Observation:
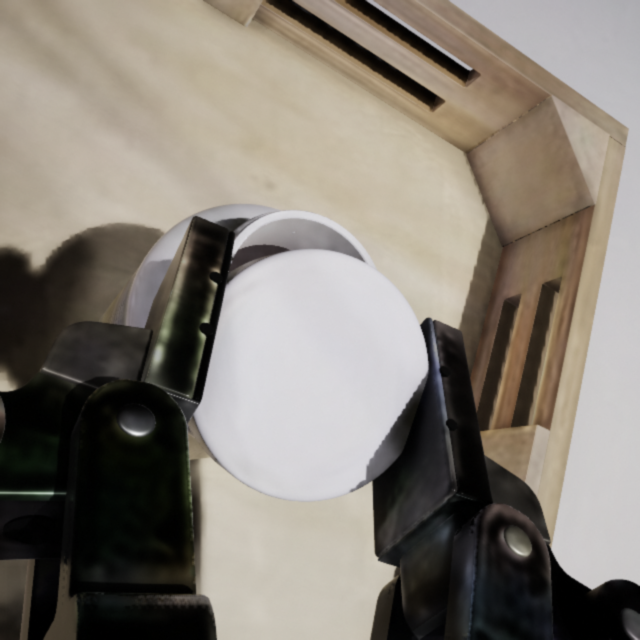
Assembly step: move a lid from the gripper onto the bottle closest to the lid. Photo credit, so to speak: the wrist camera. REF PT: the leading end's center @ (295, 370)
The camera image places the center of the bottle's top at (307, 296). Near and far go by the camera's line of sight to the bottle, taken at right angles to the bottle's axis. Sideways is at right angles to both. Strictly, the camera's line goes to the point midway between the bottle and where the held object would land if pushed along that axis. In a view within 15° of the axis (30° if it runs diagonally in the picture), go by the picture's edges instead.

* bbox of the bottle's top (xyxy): [217, 208, 387, 388]
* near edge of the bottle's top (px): (227, 332)
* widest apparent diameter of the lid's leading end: 236 px
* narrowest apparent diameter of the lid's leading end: 224 px
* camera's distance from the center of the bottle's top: 13.1 cm
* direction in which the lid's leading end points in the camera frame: [-0.31, 0.01, 0.95]
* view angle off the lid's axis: 17°
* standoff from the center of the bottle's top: 7.3 mm
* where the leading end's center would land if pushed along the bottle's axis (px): (279, 376)
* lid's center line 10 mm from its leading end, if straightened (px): (320, 361)
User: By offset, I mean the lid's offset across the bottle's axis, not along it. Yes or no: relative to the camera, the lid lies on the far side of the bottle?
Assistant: No
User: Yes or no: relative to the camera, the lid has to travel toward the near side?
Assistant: No
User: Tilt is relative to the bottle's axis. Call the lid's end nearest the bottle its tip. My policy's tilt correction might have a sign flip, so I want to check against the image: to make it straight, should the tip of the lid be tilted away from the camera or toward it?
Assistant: The tip should be tilted toward the camera.
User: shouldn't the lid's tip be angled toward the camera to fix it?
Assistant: yes
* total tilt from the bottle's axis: 14°
